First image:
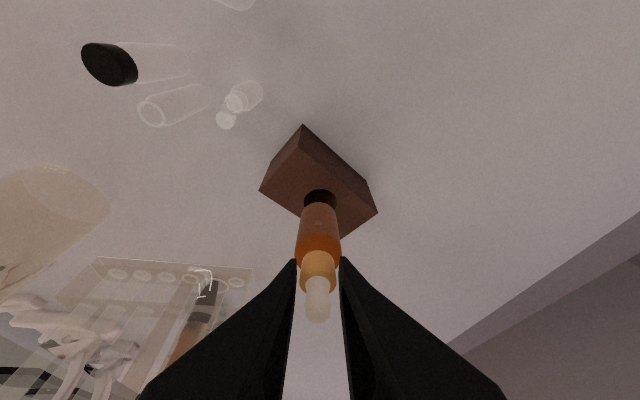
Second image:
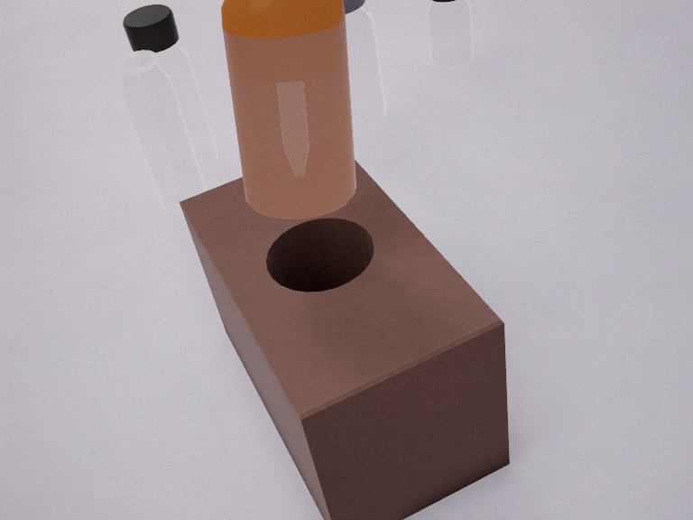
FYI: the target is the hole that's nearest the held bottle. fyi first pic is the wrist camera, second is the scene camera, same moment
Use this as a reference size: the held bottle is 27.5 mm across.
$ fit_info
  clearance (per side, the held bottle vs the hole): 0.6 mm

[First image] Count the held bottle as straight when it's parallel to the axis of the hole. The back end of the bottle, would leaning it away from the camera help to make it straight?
Yes
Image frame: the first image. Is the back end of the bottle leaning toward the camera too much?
Yes
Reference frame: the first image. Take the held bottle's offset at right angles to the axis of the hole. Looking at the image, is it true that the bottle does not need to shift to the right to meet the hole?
No
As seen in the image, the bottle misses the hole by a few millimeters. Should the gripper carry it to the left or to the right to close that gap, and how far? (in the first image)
To the right, 2 mm
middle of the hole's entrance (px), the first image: (320, 203)
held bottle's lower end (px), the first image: (318, 217)
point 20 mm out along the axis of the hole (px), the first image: (320, 218)
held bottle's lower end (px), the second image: (301, 196)
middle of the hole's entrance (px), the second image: (319, 253)
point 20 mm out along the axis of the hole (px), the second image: (306, 193)
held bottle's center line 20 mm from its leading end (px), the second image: (293, 120)
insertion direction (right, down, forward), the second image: [0.15, 0.73, 0.66]
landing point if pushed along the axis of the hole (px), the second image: (314, 251)
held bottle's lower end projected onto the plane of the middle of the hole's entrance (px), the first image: (318, 202)
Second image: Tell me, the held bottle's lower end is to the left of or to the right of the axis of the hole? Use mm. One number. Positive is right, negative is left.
-1
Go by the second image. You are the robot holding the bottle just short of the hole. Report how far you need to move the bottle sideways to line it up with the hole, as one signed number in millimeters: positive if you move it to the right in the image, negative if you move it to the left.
+1 mm
